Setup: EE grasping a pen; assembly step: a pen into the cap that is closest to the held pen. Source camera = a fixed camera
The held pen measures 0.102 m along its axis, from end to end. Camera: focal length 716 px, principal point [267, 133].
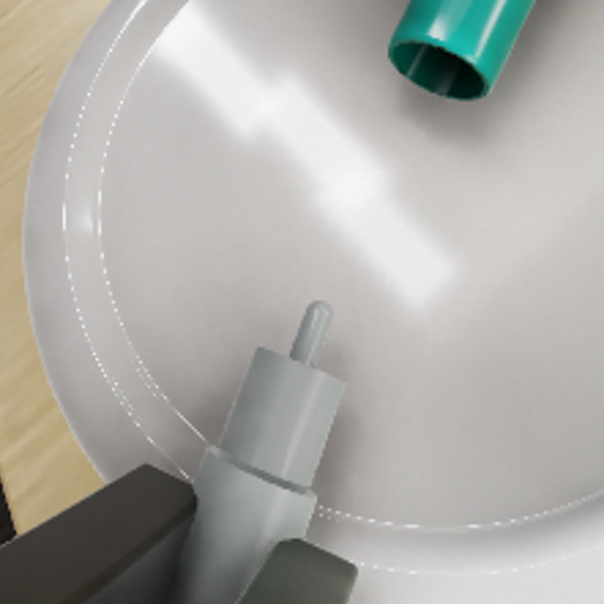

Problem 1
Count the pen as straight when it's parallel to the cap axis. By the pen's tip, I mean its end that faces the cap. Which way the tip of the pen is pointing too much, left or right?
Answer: It points too much to the left.
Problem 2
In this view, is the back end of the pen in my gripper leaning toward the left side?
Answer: No
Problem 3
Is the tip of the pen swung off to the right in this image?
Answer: No.
